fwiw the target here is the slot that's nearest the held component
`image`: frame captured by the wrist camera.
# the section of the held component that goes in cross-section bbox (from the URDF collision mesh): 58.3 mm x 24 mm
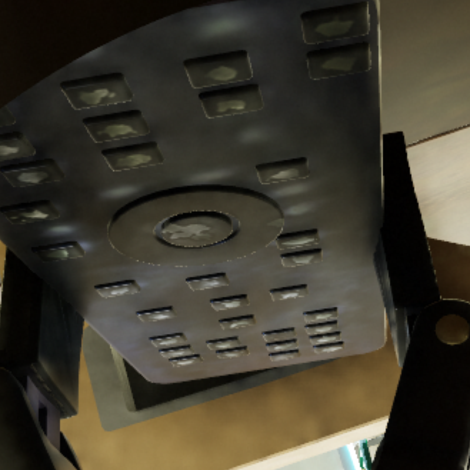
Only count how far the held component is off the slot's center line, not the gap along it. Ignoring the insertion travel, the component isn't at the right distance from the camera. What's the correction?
Move it farther from the camera.
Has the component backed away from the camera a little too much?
No
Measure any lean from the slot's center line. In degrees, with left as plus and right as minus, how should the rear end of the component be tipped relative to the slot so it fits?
-3°
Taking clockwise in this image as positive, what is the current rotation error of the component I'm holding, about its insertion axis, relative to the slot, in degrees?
+11°
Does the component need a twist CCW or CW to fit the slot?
It needs an 11° twist CCW.
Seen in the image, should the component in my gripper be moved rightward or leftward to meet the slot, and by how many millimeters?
Leftward, 9 mm
